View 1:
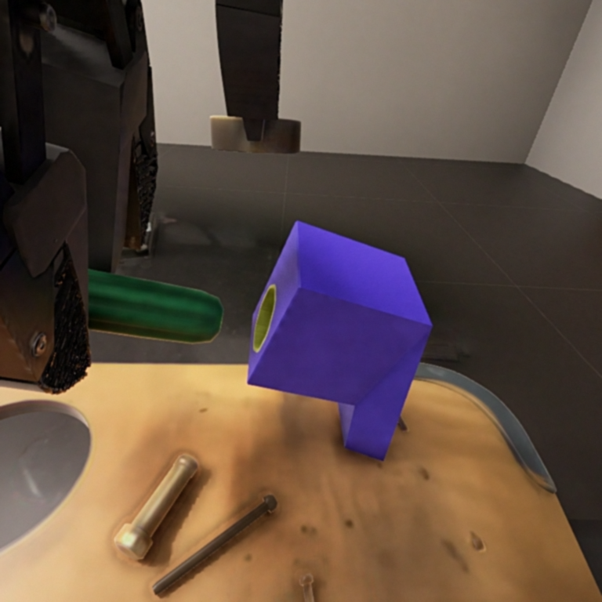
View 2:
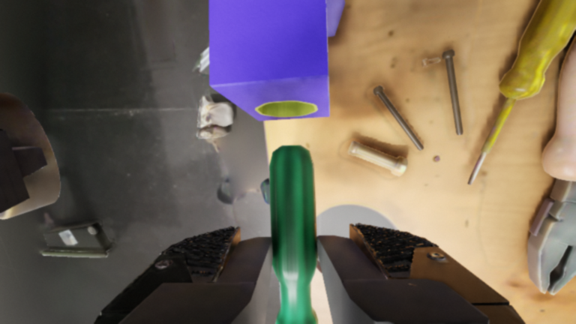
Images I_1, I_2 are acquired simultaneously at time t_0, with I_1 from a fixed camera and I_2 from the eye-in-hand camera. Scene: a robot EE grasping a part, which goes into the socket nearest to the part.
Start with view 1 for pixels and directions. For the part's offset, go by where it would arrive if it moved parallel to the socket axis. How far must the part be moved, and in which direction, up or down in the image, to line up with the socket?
5.6 mm up

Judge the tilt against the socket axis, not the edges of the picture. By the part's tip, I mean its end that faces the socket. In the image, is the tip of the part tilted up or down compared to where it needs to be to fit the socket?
up

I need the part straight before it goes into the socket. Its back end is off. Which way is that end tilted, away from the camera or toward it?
Away from the camera.

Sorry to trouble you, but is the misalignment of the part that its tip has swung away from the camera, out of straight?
No

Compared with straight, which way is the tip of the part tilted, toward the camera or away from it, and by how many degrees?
Toward the camera, 6°

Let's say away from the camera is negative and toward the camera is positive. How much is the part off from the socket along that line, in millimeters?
-5.1 mm
